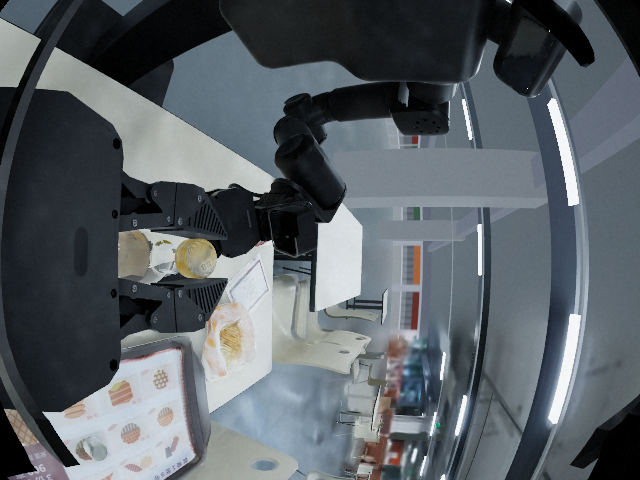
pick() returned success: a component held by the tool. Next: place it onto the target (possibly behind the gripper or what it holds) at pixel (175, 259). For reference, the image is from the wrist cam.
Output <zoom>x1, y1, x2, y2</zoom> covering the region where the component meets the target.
<zoom>140, 210, 240, 310</zoom>
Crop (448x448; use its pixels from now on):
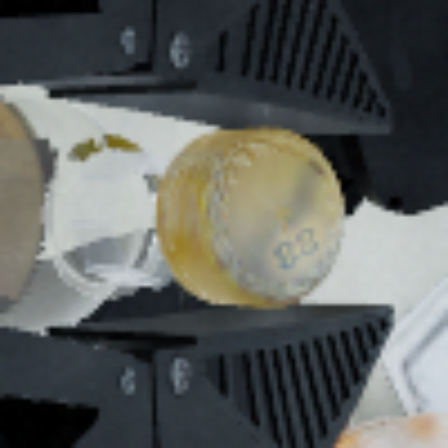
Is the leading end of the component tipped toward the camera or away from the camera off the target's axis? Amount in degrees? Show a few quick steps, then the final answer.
If it were straight, the component would be seen about 45° from end-on
It's seen about 33° from end-on
Its rear end leans 45 - 33 = 12° toward the camera, so its leading end points away from the camera
Answer: Away, 12°
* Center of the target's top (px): [157, 220]
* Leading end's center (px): [226, 217]
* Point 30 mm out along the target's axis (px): [271, 223]
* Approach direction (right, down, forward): [-0.95, 0.02, 0.30]
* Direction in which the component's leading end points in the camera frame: [-0.87, 0.04, 0.49]
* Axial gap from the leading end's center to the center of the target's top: 19.1 mm
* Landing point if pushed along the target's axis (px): [156, 215]
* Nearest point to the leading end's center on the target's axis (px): [227, 222]
